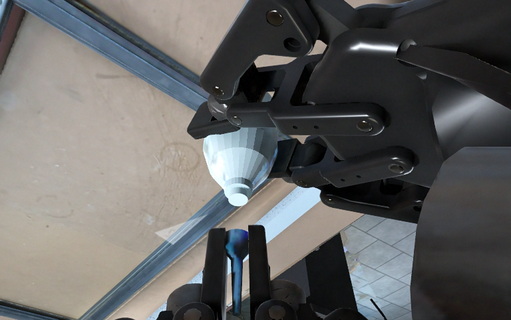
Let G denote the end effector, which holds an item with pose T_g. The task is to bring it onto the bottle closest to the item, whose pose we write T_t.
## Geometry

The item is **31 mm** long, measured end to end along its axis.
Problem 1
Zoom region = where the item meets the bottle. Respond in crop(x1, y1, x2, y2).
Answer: crop(140, 140, 320, 320)
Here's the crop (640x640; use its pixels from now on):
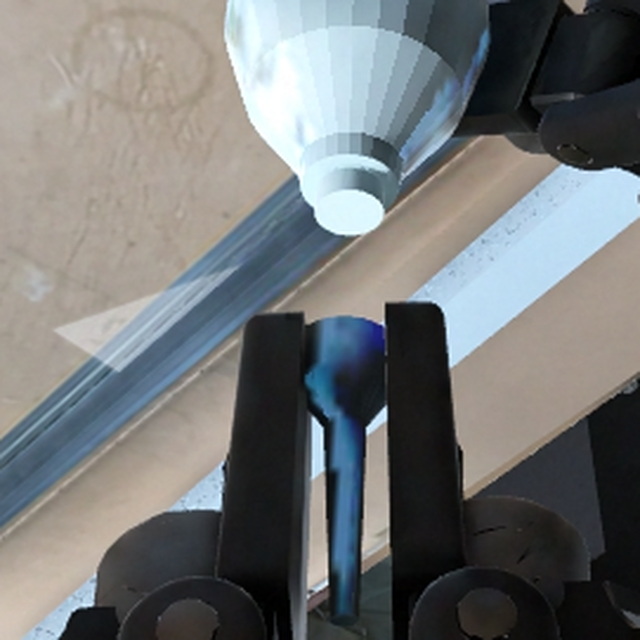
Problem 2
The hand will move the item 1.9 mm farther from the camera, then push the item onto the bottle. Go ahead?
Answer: Yes. It's already straight, so go ahead.
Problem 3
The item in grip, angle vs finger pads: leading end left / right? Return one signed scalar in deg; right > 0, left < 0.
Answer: 1
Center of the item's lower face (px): x=345, y=349
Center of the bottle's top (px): x=349, y=213
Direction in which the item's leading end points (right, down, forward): [-0.02, -0.70, 0.72]
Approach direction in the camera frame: [-0.02, -0.68, 0.73]
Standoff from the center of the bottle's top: 22.4 mm
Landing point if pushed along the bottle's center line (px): x=347, y=203
